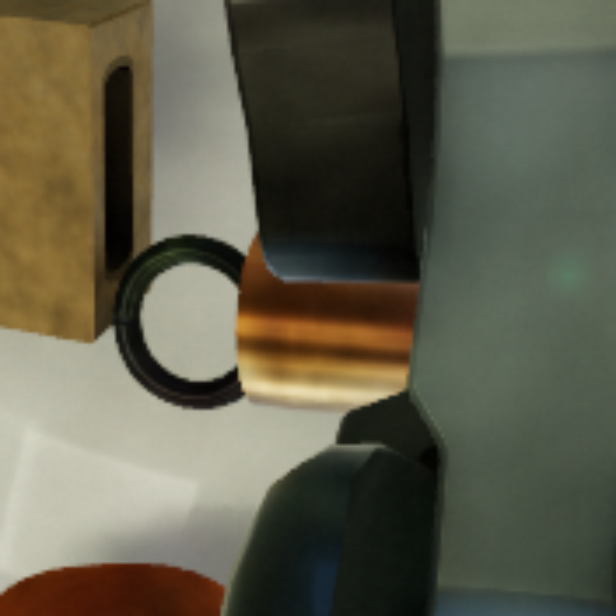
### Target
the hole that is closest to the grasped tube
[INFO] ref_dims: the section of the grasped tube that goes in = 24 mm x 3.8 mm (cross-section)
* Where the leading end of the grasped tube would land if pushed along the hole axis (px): [107, 315]
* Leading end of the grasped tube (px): [113, 316]
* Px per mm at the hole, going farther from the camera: 3.0

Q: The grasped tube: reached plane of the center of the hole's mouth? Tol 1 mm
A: Yes
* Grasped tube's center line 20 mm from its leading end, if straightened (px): [249, 340]

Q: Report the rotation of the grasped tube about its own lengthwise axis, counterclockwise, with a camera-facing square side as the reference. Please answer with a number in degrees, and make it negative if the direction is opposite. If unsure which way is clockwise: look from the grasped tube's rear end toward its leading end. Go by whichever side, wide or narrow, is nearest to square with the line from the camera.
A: 13

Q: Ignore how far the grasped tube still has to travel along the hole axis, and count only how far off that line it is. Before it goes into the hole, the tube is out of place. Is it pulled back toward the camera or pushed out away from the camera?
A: Pushed out

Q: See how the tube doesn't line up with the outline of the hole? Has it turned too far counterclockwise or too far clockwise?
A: clockwise

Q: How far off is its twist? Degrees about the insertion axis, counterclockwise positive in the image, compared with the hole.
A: -11
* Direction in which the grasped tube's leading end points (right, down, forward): [-0.95, -0.03, 0.31]
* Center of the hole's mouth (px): [118, 170]
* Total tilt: 5°
